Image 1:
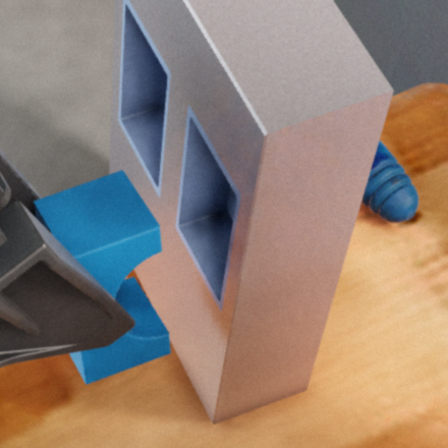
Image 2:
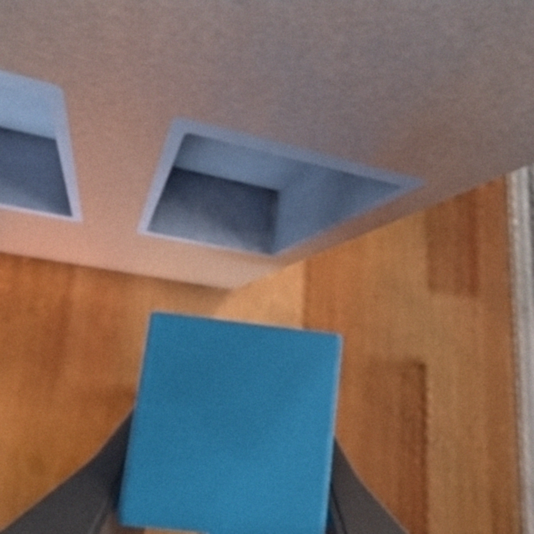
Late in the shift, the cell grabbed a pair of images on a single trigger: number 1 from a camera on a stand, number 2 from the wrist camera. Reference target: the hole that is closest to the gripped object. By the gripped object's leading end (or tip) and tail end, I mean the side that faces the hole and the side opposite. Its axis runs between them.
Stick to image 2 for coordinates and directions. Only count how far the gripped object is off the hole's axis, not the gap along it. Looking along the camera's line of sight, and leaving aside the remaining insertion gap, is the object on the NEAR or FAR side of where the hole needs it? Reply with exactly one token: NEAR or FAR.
FAR
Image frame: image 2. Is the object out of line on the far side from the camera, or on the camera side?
On the far side from the camera, 10.3 mm.
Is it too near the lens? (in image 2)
No
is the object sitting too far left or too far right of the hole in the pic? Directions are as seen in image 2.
too far right
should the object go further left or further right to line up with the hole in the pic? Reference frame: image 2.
further left
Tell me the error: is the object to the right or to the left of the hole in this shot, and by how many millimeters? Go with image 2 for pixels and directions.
To the right, 2.9 millimeters
